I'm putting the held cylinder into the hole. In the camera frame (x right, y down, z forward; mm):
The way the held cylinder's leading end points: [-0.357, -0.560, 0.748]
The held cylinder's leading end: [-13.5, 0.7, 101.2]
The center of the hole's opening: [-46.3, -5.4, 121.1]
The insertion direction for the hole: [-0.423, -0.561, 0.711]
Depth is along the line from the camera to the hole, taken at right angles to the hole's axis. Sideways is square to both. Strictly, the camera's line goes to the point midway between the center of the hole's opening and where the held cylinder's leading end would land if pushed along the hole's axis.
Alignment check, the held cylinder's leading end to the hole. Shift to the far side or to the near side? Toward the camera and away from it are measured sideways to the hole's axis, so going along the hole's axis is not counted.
Far side
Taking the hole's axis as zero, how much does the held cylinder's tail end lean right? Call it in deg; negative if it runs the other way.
-4
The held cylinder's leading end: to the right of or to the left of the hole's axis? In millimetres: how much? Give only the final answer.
22.4 mm right
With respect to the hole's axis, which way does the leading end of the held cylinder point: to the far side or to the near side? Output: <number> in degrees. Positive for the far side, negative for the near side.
2
